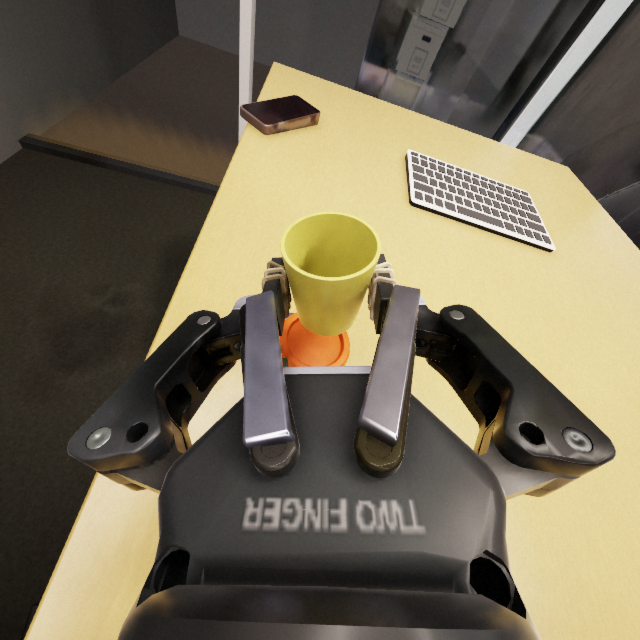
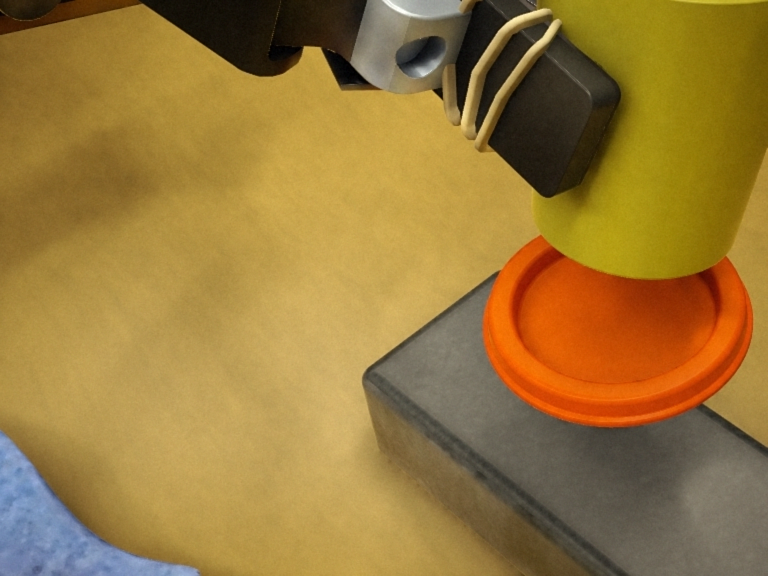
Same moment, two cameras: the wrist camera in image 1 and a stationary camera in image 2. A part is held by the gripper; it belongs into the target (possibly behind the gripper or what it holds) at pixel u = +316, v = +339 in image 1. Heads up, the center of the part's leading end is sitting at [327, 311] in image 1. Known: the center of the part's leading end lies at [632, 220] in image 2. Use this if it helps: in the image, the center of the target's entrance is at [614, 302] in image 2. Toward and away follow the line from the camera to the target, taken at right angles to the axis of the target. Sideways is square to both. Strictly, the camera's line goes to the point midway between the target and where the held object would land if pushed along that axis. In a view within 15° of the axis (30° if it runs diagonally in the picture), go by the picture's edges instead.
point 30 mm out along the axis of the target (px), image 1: [328, 315]
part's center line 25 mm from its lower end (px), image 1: [328, 284]
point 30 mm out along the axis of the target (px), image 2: [607, 188]
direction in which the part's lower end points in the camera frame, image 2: [-0.05, 0.79, 0.61]
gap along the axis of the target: 26.0 mm
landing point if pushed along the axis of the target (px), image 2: [636, 318]
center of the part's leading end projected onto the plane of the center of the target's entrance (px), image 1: [316, 331]

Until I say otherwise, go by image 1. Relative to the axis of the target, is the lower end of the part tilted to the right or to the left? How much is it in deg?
14° right

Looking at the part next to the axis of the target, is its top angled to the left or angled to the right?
left

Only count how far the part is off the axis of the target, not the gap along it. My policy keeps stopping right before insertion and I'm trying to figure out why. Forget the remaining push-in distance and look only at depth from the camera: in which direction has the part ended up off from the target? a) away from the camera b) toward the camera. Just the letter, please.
a

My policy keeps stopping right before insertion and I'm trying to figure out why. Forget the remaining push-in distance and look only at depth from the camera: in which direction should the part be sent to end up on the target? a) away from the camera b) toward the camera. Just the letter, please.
b
